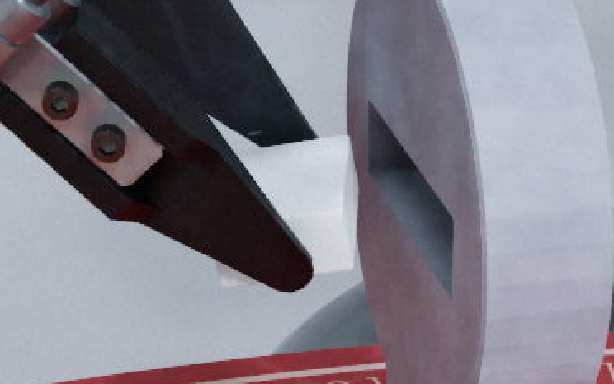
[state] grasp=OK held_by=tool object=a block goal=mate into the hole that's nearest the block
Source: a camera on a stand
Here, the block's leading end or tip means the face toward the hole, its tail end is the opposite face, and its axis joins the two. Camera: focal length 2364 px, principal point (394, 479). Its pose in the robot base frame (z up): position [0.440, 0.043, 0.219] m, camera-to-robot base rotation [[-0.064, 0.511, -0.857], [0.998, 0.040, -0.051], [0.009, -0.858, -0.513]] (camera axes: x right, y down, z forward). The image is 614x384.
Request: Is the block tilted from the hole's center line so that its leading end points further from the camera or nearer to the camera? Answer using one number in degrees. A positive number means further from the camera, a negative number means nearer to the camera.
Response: -17
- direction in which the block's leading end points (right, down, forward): [0.99, -0.15, -0.07]
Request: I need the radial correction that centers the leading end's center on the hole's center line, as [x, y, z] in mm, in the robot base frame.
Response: [0.6, 0.2, -0.1]
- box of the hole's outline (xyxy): [368, 98, 454, 300]
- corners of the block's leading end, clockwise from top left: (349, 133), (359, 189), (354, 270), (342, 208)
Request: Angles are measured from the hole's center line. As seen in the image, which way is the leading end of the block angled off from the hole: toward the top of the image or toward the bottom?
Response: top
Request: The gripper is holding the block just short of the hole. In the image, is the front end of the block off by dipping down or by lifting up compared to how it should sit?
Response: up
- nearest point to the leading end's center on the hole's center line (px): (352, 200)
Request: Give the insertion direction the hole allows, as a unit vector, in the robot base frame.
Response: [-0.33, 0.94, 0.00]
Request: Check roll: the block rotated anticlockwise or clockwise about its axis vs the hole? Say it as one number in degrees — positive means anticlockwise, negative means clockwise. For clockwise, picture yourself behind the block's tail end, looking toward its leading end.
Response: 10
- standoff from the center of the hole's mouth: 10.2 mm
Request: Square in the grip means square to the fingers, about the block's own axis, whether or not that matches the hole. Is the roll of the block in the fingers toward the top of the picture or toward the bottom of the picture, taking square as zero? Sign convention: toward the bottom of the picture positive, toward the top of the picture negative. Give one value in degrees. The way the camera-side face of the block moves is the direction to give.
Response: -10
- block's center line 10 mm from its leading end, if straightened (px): (296, 204)
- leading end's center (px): (351, 198)
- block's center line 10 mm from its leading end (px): (295, 207)
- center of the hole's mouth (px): (408, 194)
